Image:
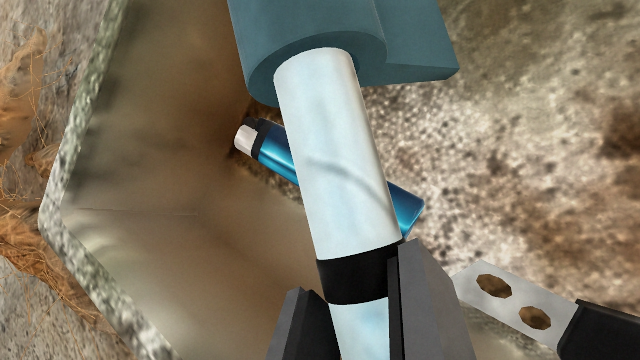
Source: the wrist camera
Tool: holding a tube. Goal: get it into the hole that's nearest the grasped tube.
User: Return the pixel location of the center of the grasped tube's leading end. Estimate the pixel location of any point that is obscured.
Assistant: (312, 70)

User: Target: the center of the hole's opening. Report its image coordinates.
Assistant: (318, 77)

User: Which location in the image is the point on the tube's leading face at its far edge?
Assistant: (316, 86)

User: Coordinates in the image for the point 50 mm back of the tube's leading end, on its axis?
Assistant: (369, 283)

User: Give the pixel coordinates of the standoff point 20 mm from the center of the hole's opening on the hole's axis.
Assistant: (338, 151)

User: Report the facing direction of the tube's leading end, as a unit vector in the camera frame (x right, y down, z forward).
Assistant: [-0.25, -0.96, 0.12]

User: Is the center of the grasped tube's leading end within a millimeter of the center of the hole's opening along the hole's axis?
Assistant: Yes

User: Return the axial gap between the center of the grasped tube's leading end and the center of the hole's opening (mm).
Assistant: 0.9 mm

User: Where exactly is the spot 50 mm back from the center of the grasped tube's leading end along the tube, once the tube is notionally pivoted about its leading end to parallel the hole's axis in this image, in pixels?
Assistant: (369, 285)

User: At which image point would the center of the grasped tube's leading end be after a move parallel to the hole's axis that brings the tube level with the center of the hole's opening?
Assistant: (311, 66)

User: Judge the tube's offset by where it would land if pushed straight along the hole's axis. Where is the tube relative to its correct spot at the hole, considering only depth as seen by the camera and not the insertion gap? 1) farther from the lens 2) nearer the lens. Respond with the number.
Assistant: 2

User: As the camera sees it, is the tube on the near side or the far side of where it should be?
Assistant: the near side

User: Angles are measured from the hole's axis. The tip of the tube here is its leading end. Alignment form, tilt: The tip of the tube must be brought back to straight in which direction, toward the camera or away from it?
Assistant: The tip must be brought back 1.9° away from the camera.

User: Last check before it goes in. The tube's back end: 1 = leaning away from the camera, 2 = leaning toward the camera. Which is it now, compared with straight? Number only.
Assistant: 1

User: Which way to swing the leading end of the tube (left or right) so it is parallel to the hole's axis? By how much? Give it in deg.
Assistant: Right, 0.2°
